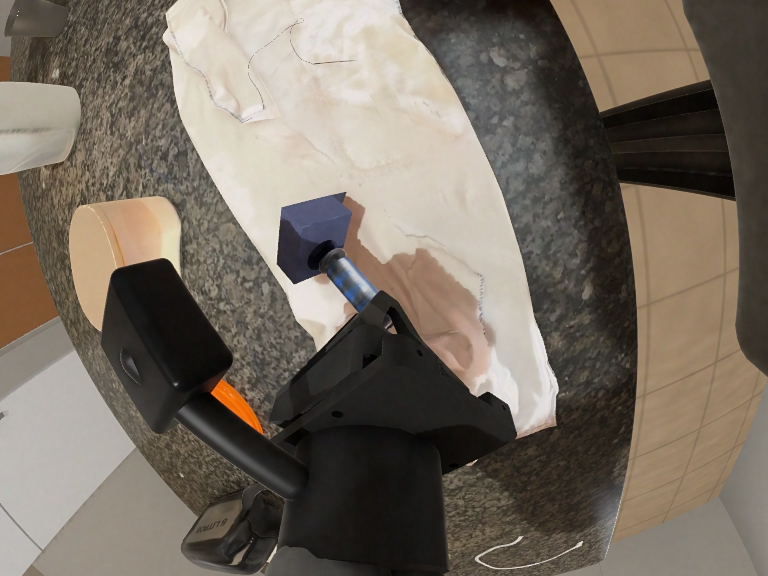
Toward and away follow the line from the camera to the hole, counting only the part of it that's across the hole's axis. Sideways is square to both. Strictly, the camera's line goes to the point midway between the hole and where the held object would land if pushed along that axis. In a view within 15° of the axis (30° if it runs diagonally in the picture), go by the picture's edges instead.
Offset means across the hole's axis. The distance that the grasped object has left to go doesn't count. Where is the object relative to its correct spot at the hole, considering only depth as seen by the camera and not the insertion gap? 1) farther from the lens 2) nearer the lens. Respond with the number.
1

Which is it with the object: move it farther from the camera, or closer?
Move it closer to the camera, 2.2 mm.

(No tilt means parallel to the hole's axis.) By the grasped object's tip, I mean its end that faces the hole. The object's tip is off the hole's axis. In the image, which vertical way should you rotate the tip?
Down

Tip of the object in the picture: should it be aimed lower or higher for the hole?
lower

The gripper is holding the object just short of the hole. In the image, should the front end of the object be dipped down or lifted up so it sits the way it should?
down

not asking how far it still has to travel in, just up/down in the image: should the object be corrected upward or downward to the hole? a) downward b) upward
a

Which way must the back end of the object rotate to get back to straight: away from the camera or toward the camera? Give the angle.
Toward the camera, 9°

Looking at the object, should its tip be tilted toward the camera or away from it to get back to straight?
away
